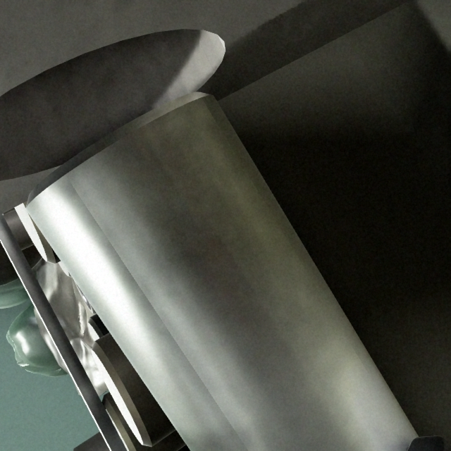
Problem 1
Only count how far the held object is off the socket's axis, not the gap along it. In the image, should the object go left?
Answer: Yes

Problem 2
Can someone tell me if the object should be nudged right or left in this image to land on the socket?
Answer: It should be nudged left.

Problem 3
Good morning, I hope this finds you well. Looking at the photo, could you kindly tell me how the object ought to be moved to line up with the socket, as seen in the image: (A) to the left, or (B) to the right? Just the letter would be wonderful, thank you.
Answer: A

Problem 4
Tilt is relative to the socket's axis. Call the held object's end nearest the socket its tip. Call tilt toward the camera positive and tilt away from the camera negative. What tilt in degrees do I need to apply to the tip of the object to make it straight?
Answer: -5.3°

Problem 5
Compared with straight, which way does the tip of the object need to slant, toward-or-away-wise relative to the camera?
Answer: Away from the camera

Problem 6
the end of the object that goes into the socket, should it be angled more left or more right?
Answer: right

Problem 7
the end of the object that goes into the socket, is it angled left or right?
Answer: left

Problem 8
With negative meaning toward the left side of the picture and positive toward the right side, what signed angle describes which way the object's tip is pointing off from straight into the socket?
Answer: -5.7°

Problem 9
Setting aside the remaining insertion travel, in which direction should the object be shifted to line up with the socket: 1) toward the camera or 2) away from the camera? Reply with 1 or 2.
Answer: 1

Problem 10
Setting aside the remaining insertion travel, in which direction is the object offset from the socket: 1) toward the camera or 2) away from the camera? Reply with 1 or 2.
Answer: 2

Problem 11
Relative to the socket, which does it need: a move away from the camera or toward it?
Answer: toward
